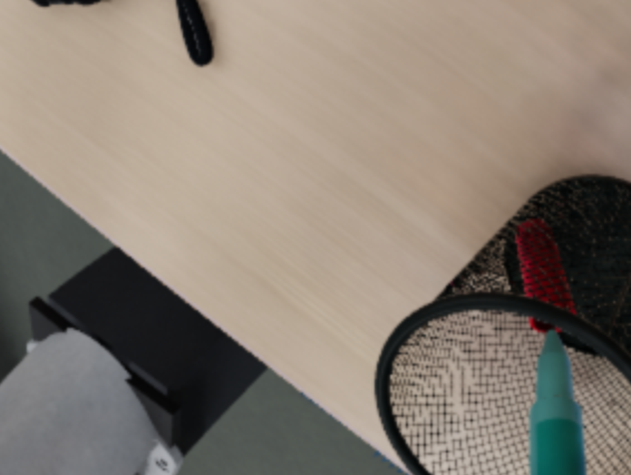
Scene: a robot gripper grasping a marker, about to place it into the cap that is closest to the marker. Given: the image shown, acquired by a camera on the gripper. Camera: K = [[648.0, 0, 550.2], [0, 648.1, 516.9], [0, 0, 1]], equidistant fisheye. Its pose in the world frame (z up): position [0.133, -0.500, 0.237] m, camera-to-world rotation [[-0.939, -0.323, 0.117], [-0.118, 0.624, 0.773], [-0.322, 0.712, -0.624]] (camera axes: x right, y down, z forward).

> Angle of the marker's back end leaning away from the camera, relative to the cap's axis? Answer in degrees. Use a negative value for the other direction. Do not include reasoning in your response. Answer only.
-13
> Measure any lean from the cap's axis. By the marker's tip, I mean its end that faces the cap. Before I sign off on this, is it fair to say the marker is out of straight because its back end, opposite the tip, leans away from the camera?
No
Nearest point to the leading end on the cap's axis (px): (557,338)
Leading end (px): (552,331)
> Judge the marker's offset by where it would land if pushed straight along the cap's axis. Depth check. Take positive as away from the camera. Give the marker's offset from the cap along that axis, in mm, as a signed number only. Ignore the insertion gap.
-4.3
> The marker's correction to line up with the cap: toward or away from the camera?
Away
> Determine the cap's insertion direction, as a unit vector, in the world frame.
[0.50, -0.32, -0.80]
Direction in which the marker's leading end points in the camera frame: [-0.03, -0.86, 0.50]
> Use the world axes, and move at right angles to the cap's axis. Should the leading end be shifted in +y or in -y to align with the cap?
+y
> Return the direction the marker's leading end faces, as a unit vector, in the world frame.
[0.36, -0.15, -0.92]
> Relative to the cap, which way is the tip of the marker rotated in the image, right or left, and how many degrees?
Right, 7 degrees
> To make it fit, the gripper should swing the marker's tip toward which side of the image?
Left
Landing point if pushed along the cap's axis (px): (548,313)
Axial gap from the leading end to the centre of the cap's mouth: 7.8 mm
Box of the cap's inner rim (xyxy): [533, 307, 572, 331]
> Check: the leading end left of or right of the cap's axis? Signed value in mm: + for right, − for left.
-1.2
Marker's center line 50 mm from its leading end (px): (557,452)
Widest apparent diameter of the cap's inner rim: 40 px
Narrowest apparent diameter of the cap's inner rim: 23 px
